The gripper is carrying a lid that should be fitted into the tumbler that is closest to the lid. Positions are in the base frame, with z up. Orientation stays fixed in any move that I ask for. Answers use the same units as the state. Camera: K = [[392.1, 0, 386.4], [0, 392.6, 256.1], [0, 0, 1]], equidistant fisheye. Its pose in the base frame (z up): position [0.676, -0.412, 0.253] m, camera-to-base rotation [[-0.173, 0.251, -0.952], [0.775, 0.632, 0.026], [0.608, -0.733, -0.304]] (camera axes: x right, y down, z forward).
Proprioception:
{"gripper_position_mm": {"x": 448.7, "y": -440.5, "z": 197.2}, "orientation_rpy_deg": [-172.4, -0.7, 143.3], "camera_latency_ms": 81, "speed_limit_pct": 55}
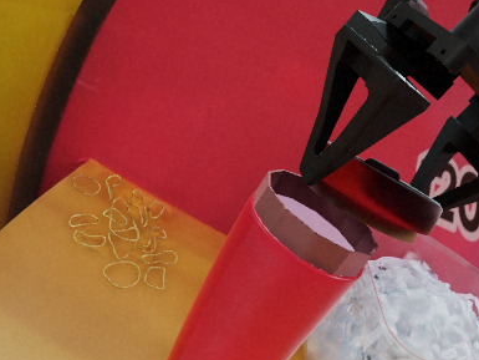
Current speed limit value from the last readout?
55%
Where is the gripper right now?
{"x": 448.7, "y": -440.5, "z": 197.2}
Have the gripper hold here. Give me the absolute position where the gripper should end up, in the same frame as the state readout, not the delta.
{"x": 448.7, "y": -440.5, "z": 197.2}
